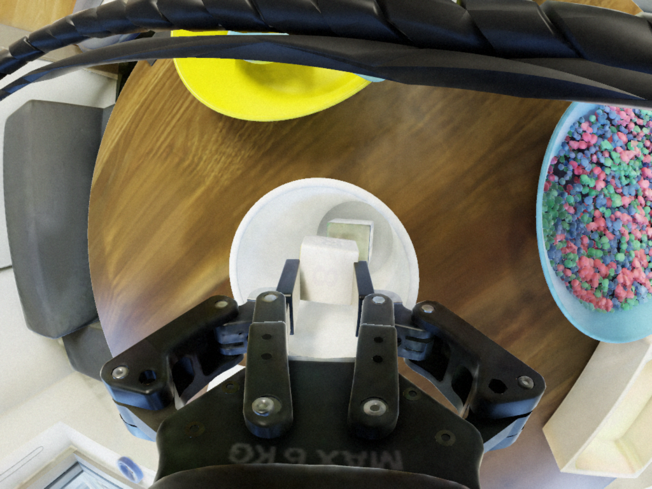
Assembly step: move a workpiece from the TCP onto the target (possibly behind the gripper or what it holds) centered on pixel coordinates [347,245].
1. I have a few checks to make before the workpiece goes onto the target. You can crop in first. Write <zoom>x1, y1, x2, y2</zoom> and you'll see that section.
<zoom>280, 180, 410, 310</zoom>
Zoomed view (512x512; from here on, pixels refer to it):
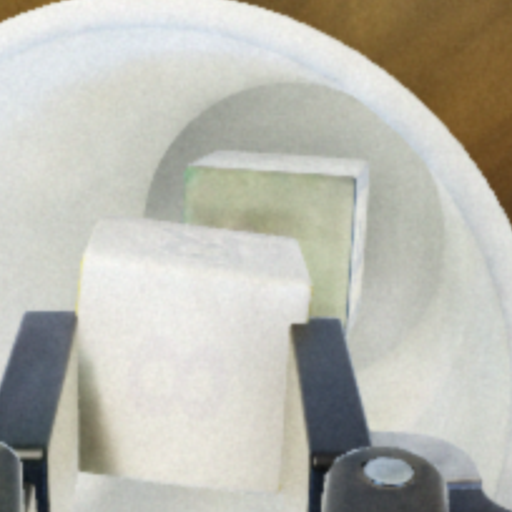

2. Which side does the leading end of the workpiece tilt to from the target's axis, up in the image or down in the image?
Up

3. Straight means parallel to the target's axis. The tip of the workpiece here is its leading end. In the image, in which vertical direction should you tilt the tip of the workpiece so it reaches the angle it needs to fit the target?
Down

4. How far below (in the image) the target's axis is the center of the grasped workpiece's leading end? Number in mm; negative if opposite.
4

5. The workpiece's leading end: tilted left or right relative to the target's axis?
Left

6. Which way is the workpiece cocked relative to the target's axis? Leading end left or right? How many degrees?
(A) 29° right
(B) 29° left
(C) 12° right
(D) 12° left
D

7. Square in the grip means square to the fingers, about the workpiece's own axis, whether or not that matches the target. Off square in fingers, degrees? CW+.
+6°

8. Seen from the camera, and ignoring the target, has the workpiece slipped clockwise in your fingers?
Yes

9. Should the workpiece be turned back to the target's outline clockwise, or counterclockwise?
counterclockwise

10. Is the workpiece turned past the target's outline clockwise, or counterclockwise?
clockwise

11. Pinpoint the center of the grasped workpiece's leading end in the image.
[186, 320]

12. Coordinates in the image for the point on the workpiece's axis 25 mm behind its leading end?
[183, 372]

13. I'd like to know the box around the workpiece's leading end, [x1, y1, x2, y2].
[77, 211, 299, 424]

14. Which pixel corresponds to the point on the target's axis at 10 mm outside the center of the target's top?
[253, 269]

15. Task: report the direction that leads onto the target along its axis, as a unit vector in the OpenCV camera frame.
[0.23, -0.18, 0.96]

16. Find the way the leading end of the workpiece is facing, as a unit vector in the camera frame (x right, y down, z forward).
[0.02, -0.22, 0.98]

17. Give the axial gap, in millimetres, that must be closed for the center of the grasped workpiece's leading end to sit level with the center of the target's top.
Hard to tell when looking along the axis: roughly 12 to 35 mm. A side view would help.

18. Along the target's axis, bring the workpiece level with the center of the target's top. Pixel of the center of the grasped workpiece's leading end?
[228, 277]
